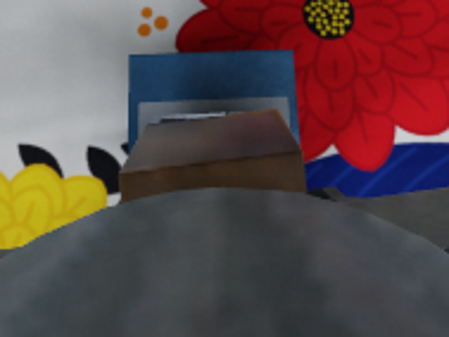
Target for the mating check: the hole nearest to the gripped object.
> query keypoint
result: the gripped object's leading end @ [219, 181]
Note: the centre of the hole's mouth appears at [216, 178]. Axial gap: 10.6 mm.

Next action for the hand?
Tilt the gripped object's back end 17° toward the top of the picture, pivoting on its leading end. Turn it 4° clockwise, as seen from its back end. Move the gripped object 1 mm to the left. Then push it straight in.
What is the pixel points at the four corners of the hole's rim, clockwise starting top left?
[152, 116], [275, 110], [284, 243], [152, 252]
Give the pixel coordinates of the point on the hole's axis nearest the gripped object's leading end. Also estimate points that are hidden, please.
[217, 180]
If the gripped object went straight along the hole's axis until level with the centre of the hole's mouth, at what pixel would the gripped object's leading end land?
[219, 178]
